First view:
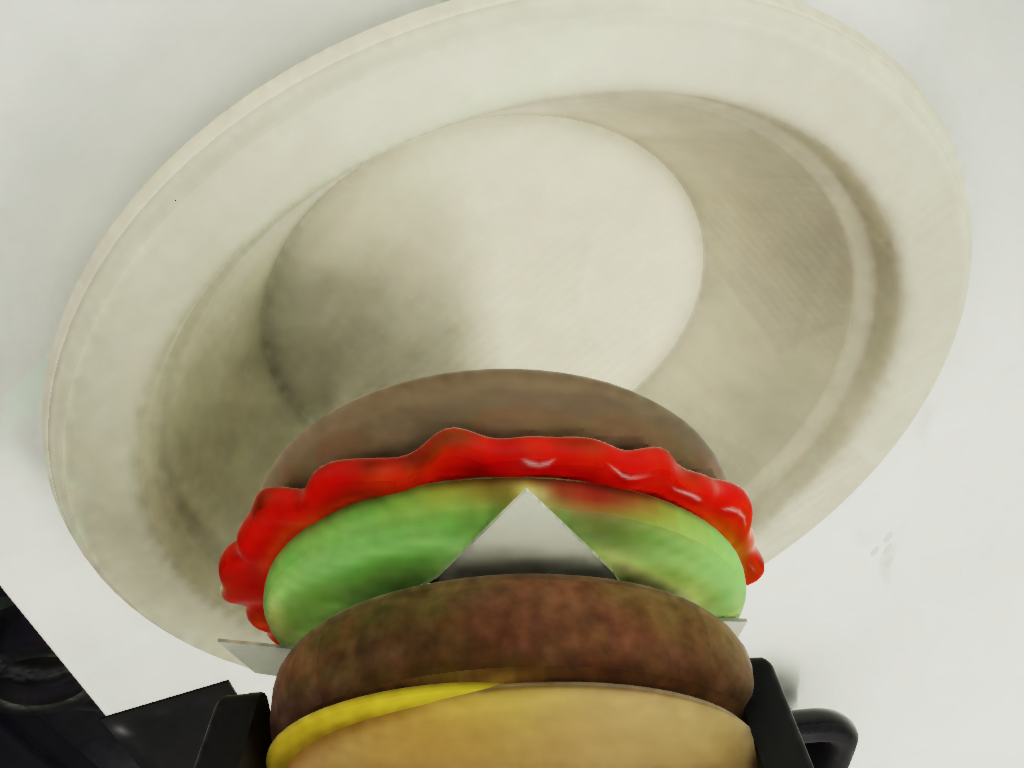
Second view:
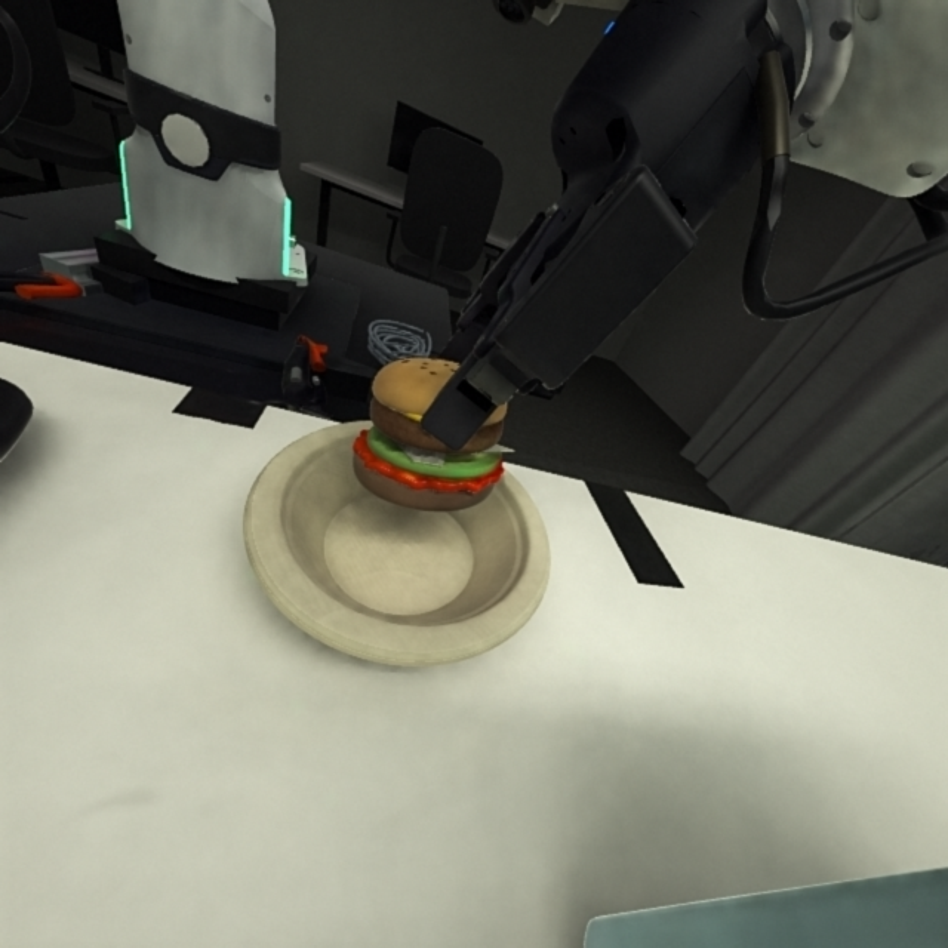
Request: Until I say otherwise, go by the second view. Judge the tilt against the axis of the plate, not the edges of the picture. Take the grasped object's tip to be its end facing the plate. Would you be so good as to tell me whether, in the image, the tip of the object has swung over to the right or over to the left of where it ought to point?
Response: It has swung 9° over to the right.
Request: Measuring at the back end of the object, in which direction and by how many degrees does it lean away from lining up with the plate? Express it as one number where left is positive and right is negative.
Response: +9°
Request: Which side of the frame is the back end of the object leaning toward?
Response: Left
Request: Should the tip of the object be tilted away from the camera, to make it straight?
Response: Yes
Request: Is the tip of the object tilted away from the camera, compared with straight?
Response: No
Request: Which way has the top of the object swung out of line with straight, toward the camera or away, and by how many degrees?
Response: Away from the camera, 12°
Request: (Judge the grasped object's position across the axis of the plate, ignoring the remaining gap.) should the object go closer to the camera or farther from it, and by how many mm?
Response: closer to the camera, 14 mm
